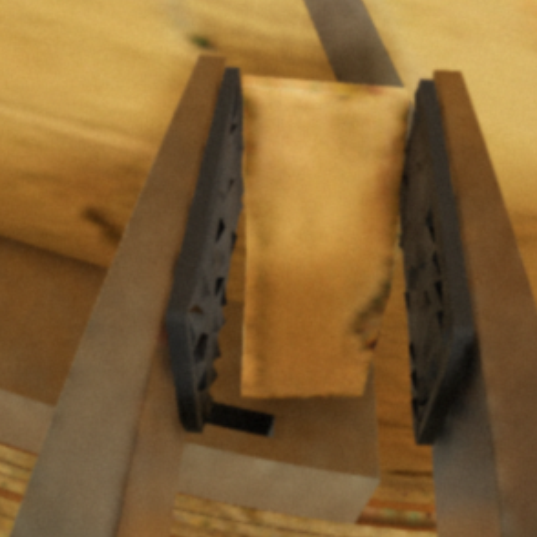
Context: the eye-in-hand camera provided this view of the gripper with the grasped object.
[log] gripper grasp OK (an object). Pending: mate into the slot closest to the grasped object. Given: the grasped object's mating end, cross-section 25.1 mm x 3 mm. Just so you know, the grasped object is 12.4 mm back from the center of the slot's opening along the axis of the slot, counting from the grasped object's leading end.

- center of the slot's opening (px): [209, 412]
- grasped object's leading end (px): [302, 393]
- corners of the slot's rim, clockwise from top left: [146, 385], [275, 415], [273, 437], [140, 407]
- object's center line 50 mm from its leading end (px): [319, 219]
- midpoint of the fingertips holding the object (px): [325, 137]
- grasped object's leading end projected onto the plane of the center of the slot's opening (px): [287, 429]
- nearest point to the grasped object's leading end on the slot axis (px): [219, 375]
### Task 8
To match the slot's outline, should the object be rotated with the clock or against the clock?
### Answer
with
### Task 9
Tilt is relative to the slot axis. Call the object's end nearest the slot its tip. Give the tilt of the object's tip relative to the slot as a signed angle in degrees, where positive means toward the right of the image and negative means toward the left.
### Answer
+10°
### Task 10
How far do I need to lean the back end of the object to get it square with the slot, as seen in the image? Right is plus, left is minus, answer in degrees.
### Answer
10°
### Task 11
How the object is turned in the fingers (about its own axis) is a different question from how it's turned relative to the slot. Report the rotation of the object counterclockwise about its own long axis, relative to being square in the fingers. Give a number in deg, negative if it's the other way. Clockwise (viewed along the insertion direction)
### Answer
7
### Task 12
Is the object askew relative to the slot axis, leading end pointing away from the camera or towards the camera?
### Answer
away
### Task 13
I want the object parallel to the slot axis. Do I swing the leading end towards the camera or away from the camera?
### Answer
towards
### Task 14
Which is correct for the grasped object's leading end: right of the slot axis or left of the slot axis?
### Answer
right
